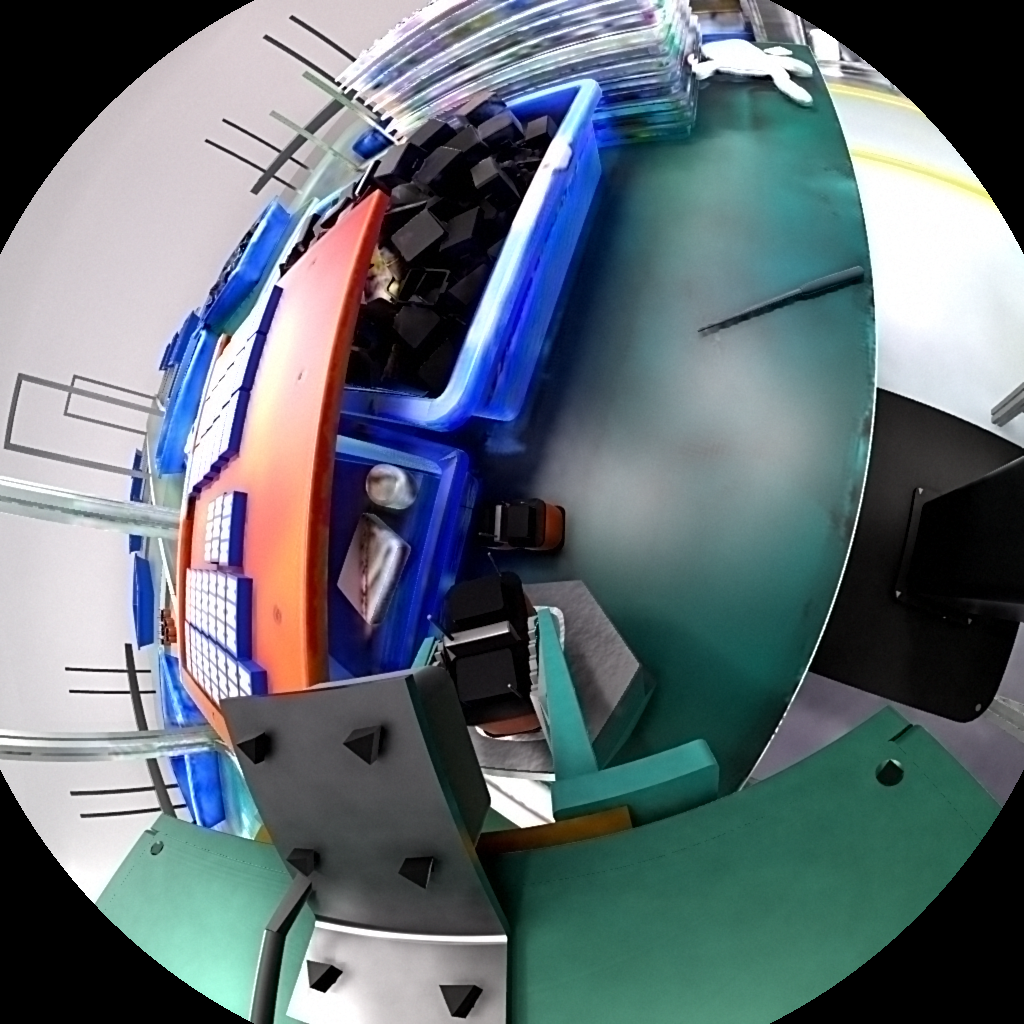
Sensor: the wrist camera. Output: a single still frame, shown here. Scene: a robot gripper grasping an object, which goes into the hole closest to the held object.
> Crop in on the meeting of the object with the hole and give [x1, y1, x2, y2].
[360, 520, 630, 790]
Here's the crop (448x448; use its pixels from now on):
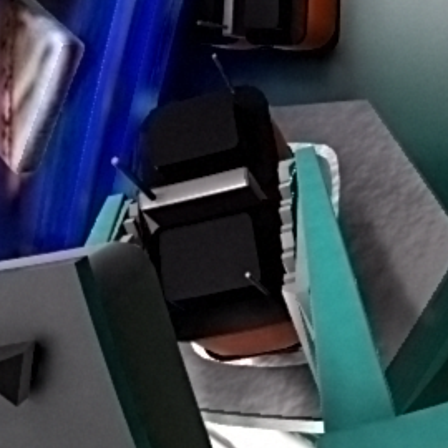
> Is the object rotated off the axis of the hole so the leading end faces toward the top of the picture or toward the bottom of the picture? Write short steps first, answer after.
Leading end at [251, 248]
50 mm back along its center line: [176, 163]
If it were straight, that would be at [163, 151]
The difference has a component of 13.5 px toward the bottom of the picture
At about 4.96 px/mm, that's 13.5 / 4.96 = 2.7 mm
Its tail end leans asin(2.7 / 50) = 3° that way, so its leading end points toward the top of the picture
Answer: up
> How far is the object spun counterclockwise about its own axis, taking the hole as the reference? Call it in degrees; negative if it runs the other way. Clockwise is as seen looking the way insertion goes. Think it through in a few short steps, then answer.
Across its leading end, its midline runs from [193, 261] to [311, 233]
Matched to the hole, that would run from [194, 246] to [312, 248]
So it's rolled about 15° counterclockwise
Answer: 15
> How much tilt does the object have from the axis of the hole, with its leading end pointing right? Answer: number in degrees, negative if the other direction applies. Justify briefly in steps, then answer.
Leading end at [251, 248]
50 mm back along its center line: [176, 163]
If it were straight, that would be at [163, 151]
The difference has a component of 13.9 px right
At about 5.25 px/mm, that's 13.9 / 5.25 = 2.6 mm
Its tail end leans asin(2.6 / 50) = 3° that way, so its leading end points left
Answer: -3
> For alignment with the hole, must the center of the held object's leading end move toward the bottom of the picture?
no
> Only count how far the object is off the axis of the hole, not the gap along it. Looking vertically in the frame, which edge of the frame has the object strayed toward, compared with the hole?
The bottom edge
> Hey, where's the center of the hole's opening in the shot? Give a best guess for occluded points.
[266, 248]
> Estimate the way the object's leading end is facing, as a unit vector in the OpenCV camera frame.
[0.26, 0.63, 0.73]
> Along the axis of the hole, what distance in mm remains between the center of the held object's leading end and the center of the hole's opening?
11.5 mm
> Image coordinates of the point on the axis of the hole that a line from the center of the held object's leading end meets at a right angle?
[252, 232]
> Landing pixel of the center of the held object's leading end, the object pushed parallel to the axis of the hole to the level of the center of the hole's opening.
[265, 263]
